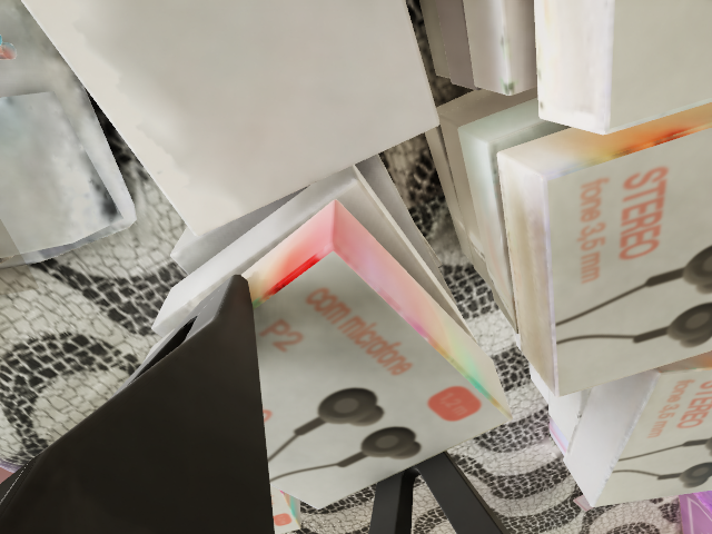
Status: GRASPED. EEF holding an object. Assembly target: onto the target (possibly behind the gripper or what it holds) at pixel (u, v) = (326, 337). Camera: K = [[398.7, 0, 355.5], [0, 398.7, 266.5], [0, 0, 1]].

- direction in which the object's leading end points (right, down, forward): [-0.02, -0.56, 0.83]
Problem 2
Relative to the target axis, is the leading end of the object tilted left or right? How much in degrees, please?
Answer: right, 6°
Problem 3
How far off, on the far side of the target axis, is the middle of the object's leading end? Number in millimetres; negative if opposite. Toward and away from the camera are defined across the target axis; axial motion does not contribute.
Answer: 0.2
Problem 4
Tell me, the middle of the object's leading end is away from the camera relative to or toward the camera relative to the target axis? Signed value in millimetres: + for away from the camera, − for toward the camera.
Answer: 0.2
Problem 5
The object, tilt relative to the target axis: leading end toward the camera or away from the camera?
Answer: toward
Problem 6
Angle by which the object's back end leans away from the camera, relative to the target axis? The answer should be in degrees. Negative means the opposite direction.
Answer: 5
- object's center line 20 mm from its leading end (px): [324, 407]
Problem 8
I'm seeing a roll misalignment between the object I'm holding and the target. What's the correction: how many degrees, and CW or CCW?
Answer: 6° CW
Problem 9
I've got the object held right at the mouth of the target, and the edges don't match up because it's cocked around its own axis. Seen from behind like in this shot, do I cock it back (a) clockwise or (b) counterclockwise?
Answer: a
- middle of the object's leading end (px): [327, 352]
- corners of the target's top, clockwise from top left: [150, 330], [357, 179], [476, 343], [304, 444]
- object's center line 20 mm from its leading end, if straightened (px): [332, 403]
